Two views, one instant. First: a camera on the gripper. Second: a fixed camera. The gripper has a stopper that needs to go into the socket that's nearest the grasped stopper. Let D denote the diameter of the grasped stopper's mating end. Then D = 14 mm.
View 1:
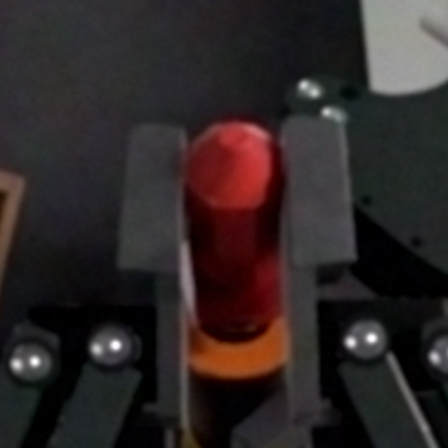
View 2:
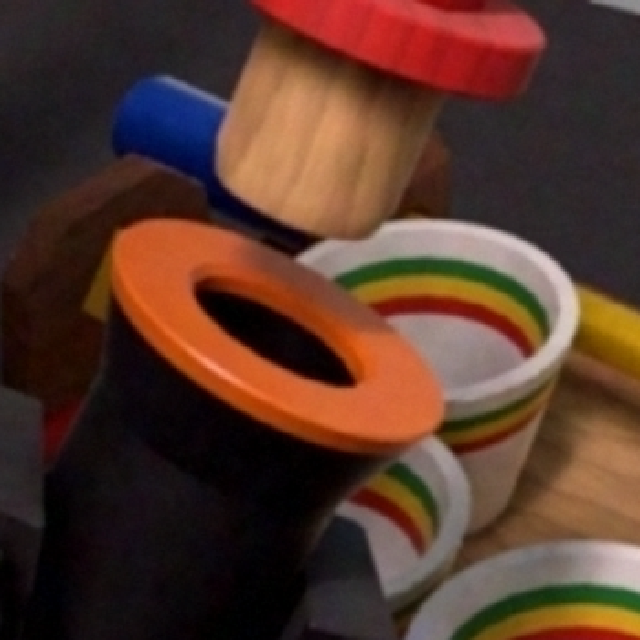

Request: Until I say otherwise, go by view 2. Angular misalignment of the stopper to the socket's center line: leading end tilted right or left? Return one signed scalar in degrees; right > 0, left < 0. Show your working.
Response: Leading end at [294, 203]
10 mm back along its center line: [346, 77]
If it were straight, that would be at [359, 85]
The difference has a component of 15.0 px left
At about 14.01 px/mm, that's 15.0 / 14.01 = 1.1 mm
Its back end leans asin(1.1 / 10) = 6° that way, so its leading end points right
So: 6
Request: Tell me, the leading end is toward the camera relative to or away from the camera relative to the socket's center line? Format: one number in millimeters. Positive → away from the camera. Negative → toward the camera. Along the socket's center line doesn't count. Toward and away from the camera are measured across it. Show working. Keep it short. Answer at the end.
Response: View 2: leading end at [294, 203], socket at [283, 324]
View 1: leading end at [236, 300], socket at [233, 308]
Let g be the gap along the axis, d the offset away from view 2's camera, and s the offset to the right in view 2
s ≈ -3.7 mm
In view 2 it looks 8.0 mm out along the axis: 0.93 g + 0.36 d = 8.0
In view 1 it looks 0.7 mm across the axis (right is positive): -0.92 d - 0.39 s = 0.7
Solving: g = 8.3 mm, d = 0.8 mm
So: 0.8
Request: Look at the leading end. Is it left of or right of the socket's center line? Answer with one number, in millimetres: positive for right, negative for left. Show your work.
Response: Leading end at [294, 203], socket at [283, 324]
Gap along the axis ≈ 8.3 mm
Pushed straight in, it lands at [242, 296]
Its miss has a component of 49.2 px left
Scale that way ≈ 13.4 px/mm
Offset = 49.2 / 13.4 = 3.7 mm
So: -3.7
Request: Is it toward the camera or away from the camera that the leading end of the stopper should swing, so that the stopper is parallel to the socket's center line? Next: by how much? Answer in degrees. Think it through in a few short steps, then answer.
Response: Leading end at [294, 203]
10 mm back along its center line: [346, 77]
If it were straight, that would be at [359, 85]
The difference has a component of 1.7 px away from the camera
At about 3.88 px/mm, that's 1.7 / 3.88 = 0.4 mm
Its back end leans asin(0.4 / 10) = 2° that way, so its leading end points toward the camera
So: 2° away
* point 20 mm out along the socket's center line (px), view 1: [230, 241]
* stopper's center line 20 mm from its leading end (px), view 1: [235, 240]
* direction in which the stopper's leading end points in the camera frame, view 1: [-0.11, 0.57, 0.81]
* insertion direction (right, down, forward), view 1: [-0.10, 0.66, 0.74]
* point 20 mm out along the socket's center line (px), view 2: [414, 93]
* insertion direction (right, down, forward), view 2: [-0.45, 0.76, 0.47]
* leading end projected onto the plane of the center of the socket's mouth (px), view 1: [237, 325]
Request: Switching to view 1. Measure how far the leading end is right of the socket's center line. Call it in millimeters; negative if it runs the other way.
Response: 0.7
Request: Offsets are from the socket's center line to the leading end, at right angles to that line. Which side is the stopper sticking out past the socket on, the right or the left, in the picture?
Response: right
